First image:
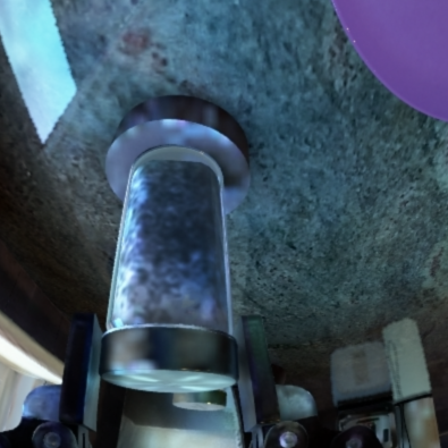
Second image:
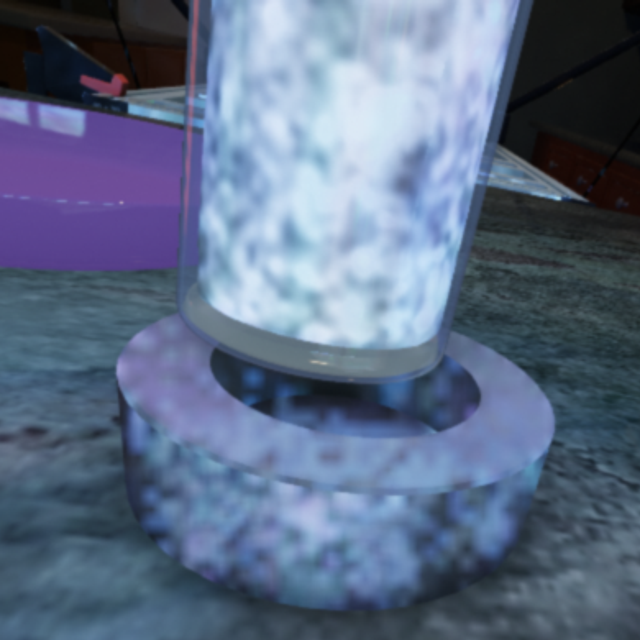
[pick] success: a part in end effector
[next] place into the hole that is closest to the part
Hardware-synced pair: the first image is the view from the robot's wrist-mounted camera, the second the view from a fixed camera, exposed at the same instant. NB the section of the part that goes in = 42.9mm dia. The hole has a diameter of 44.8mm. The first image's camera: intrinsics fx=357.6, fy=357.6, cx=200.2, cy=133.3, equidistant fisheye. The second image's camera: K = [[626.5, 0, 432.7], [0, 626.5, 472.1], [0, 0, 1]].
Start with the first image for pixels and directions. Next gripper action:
Tilt the part's back end 5° left, pivoting on its leading end. Move the part 6.7 mm away from the camera. Then guide it straight in.
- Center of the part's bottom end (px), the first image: (176, 176)
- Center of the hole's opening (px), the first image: (176, 180)
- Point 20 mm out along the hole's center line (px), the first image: (171, 212)
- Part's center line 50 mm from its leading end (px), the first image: (171, 273)
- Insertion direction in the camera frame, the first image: [0.07, -0.61, 0.79]
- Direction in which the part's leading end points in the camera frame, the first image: [-0.01, -0.64, 0.77]
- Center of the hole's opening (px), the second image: (350, 370)
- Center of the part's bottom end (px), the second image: (314, 338)
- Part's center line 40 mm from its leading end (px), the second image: (357, 58)
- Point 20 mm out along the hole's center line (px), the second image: (366, 249)
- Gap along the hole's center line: 4.1 mm
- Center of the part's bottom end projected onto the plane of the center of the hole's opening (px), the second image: (312, 361)
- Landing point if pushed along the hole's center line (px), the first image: (177, 170)
